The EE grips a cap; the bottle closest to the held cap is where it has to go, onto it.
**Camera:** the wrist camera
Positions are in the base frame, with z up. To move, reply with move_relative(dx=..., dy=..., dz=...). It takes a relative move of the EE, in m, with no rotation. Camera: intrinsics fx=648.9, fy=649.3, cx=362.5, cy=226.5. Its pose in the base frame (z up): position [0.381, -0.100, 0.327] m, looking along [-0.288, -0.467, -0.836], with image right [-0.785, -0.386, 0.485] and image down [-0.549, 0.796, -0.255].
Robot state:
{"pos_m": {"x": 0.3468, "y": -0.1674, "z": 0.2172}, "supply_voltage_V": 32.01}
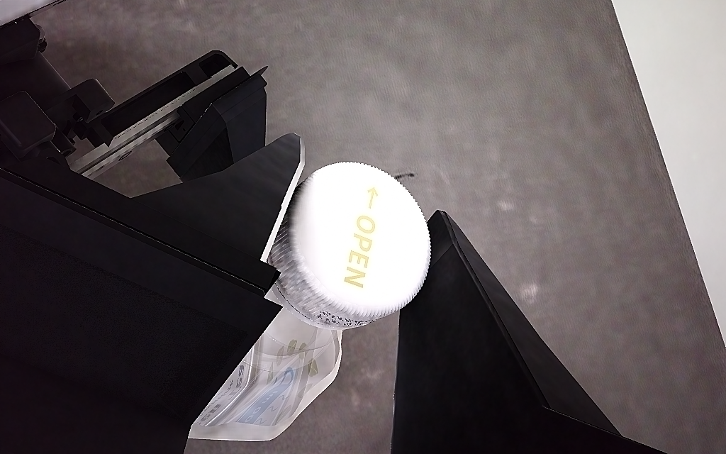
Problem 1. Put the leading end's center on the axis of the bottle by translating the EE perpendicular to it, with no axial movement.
move_relative(dx=0.0004, dy=0.0070, dz=0.0000)
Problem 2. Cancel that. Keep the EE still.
move_relative(dx=0.0000, dy=0.0000, dz=0.0000)
